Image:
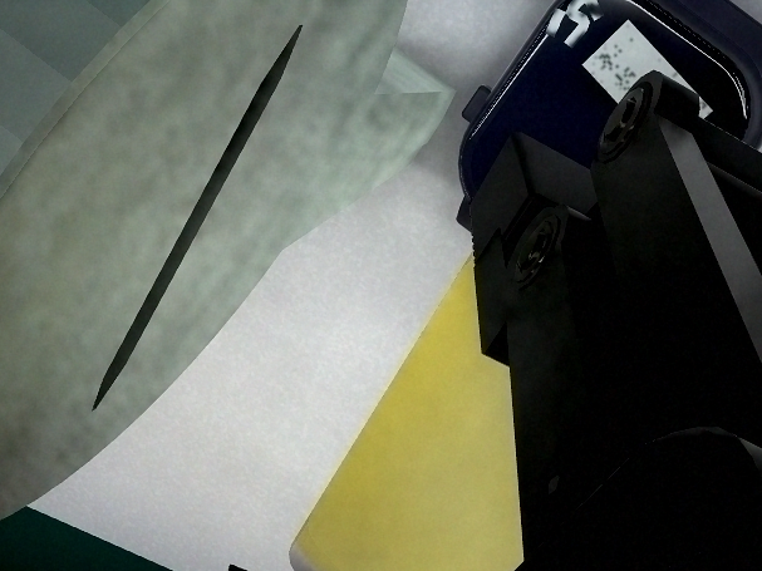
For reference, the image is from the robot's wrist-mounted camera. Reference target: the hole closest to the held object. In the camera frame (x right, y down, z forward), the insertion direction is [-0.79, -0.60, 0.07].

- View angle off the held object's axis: 68 degrees
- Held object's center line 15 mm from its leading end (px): (483, 484)
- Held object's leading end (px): (387, 391)
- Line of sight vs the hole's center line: 73 degrees
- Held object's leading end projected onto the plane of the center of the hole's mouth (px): (189, 241)
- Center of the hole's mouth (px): (186, 237)

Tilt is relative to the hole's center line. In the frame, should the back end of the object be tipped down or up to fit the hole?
up

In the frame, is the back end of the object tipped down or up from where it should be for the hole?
down

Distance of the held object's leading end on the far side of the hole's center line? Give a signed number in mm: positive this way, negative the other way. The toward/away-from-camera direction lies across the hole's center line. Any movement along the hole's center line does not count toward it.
2

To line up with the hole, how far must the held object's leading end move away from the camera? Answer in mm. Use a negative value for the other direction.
-2

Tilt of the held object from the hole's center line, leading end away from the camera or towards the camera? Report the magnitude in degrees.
Away, 18 degrees
